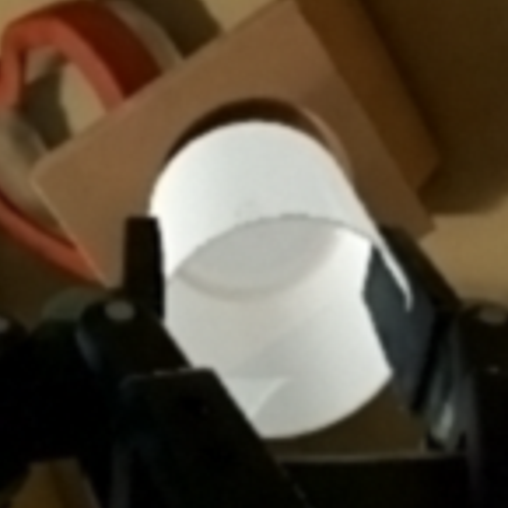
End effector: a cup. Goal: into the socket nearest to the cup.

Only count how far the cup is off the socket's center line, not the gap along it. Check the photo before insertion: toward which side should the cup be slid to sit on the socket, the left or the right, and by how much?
The right, 3.5 mm
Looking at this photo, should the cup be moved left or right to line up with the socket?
It should be moved right.
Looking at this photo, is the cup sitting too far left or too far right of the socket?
It's sitting too far left.
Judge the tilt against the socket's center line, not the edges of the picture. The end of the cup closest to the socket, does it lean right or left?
It leans right.
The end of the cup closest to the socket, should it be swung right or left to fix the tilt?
It should be swung left.
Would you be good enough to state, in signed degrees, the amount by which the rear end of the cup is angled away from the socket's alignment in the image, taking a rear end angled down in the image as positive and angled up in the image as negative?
+14°
